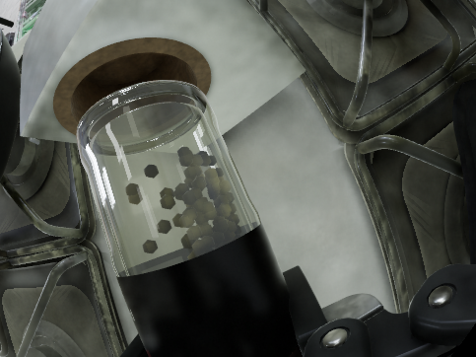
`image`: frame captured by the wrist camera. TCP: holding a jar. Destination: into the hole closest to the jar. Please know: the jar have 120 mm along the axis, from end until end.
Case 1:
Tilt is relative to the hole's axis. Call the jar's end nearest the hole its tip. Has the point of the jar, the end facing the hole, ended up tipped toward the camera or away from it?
Toward the camera
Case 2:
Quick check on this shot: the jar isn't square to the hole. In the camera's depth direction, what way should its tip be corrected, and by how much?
Away from the camera, 5°
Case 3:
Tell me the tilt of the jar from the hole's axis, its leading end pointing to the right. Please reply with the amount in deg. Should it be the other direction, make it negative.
-1
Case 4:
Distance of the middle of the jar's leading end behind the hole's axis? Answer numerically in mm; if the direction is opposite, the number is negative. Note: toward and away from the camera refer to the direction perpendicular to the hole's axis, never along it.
-5.1
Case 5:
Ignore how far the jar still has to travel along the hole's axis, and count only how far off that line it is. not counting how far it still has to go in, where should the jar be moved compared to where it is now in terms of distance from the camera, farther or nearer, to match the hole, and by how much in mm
farther, 5.1 mm
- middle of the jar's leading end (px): (141, 116)
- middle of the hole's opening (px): (136, 101)
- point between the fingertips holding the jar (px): (233, 313)
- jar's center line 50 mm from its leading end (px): (197, 266)
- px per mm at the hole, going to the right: 2.7
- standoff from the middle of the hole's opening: 10.2 mm
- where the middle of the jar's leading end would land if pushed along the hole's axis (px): (134, 93)
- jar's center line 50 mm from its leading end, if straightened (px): (195, 269)
